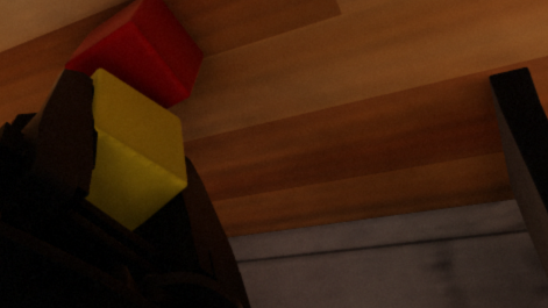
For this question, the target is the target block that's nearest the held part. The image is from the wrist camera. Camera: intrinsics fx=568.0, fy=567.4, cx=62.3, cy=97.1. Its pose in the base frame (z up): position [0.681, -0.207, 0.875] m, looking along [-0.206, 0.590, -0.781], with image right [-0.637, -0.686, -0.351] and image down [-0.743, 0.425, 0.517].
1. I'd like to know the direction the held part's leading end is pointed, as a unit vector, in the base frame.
[0.19, 0.17, -0.97]
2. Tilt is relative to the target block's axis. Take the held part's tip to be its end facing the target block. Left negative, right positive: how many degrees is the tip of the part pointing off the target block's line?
-14°
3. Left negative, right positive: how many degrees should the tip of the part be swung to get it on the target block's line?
14°
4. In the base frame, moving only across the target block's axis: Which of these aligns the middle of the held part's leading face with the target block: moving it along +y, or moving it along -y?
-y
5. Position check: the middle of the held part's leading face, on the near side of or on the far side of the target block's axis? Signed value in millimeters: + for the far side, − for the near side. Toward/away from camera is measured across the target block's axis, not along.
+7
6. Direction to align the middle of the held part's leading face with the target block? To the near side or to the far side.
near side
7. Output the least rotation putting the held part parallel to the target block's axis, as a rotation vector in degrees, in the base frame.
[-10, 11, 0]
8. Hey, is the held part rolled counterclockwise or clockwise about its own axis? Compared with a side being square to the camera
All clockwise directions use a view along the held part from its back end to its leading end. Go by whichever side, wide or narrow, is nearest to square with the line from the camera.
clockwise
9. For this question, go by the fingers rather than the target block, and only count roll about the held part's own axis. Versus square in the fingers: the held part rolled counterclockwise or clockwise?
counterclockwise
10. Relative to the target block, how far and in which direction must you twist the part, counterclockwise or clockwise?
Twist it 13° clockwise.
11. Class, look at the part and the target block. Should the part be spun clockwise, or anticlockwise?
clockwise
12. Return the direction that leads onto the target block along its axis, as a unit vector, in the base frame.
[0.00, 0.00, -1.00]
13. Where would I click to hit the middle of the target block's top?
x=124, y=82
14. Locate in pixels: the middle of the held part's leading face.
x=110, y=123
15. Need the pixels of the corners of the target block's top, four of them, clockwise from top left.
x=61, y=68, x=130, y=22, x=191, y=98, x=118, y=135
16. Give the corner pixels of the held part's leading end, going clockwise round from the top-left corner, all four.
x=99, y=64, x=181, y=117, x=120, y=175, x=42, y=129
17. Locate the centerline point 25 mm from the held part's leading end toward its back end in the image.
x=107, y=180
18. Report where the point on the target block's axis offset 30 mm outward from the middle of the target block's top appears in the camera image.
x=94, y=138
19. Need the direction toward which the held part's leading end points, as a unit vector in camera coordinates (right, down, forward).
[0.10, -0.57, 0.82]
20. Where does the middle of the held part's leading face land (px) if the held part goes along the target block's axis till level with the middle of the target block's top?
x=122, y=101
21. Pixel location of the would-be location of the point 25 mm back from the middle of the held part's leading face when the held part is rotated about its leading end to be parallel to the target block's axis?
x=84, y=175
